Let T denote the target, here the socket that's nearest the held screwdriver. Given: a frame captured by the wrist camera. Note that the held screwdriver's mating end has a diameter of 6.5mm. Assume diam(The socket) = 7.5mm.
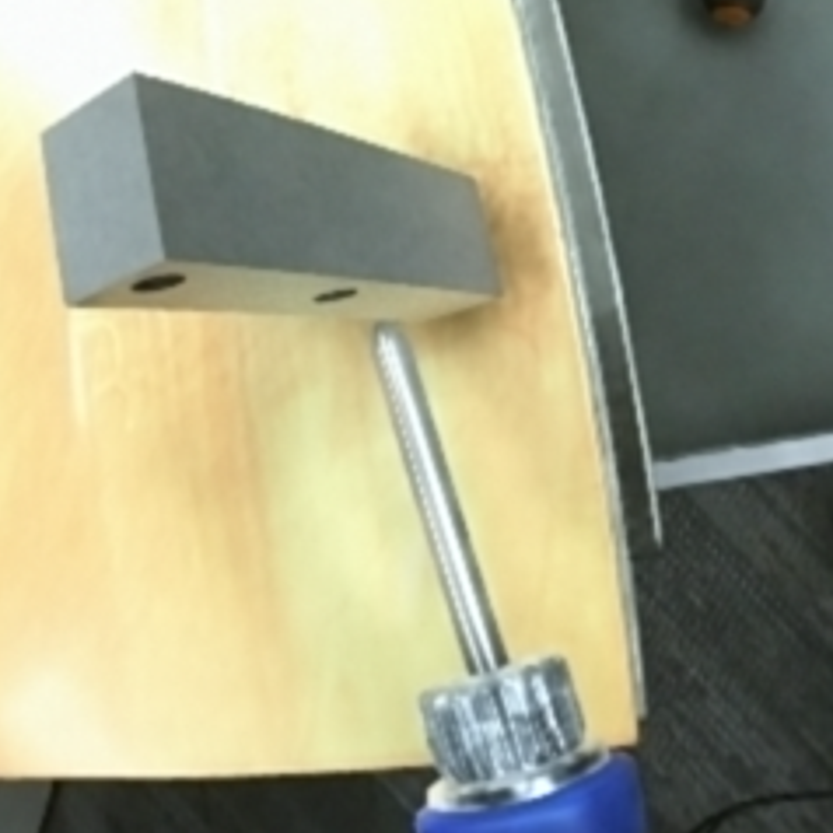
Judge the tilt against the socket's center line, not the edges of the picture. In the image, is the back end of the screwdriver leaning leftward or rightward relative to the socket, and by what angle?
Rightward, 4°
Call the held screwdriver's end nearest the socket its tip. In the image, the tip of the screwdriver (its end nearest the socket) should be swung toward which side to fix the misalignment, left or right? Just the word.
right
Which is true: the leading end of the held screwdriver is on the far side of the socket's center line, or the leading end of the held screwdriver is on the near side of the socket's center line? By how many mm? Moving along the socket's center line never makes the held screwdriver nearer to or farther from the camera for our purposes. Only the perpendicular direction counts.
Hard to tell from this view: probably between 13.0 mm to the near side and 1.0 mm to the near side. A closer look or another angle would help.
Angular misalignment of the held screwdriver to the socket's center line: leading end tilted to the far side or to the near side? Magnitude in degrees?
Far side, 7 degrees
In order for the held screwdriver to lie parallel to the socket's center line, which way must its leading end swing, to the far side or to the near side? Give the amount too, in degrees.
Near side, 7 degrees
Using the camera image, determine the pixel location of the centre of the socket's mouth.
(334, 296)
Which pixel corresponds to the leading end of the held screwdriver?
(383, 324)
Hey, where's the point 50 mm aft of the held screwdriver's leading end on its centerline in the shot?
(472, 626)
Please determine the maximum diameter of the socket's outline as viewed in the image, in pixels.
45 px
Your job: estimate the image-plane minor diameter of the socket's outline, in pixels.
9 px
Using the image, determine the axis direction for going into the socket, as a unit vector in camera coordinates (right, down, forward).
[-0.21, -0.98, 0.04]
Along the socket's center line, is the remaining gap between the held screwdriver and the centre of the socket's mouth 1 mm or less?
No
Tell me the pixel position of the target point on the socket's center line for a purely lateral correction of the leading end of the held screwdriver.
(343, 337)
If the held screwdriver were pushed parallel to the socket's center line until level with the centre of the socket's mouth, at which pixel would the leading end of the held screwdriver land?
(373, 281)
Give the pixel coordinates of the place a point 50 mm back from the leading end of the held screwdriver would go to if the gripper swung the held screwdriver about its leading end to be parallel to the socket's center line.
(448, 628)
